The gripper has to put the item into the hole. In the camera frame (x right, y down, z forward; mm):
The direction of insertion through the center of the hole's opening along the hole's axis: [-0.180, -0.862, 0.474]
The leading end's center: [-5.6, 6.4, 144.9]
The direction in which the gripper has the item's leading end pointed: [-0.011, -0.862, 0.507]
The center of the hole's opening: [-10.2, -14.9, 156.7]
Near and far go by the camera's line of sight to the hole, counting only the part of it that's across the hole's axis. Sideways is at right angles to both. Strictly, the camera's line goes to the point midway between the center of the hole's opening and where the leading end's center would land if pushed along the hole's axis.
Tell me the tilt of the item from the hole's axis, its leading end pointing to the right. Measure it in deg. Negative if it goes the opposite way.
+10
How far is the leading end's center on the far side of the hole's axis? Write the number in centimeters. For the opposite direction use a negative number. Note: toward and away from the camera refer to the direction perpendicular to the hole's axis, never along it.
-0.01
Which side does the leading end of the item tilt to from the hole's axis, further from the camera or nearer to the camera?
further
